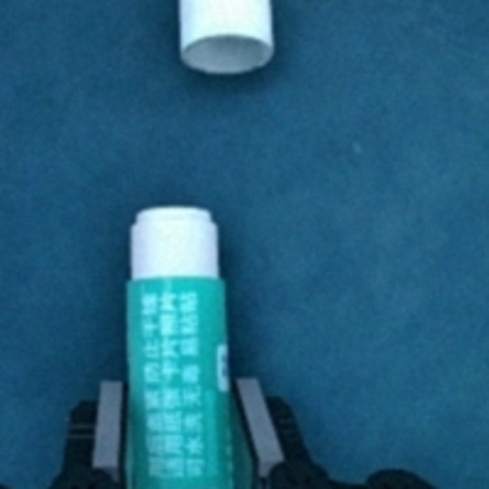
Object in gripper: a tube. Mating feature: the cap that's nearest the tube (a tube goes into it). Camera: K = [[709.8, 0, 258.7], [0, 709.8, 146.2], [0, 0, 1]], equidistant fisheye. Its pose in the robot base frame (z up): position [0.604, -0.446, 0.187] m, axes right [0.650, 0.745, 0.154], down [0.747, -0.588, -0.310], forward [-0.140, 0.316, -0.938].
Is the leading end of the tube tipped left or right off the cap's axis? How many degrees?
0°
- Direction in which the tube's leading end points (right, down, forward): [-0.05, -0.95, 0.30]
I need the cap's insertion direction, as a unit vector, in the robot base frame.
[-0.79, 0.62, 0.00]
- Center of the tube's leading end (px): (173, 215)
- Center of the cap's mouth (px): (226, 55)
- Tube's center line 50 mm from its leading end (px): (180, 415)
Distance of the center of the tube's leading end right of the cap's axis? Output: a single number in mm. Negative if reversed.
-15.0
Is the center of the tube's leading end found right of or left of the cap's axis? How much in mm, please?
Left, 15.0 mm
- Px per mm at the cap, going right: 3.7
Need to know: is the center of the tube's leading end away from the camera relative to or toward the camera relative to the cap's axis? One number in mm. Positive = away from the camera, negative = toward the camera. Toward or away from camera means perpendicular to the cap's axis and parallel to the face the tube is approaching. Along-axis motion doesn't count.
-0.2
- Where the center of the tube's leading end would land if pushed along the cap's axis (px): (171, 56)
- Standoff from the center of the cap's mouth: 43.9 mm
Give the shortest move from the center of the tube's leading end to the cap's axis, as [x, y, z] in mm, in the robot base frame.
[9.2, 11.7, 1.0]
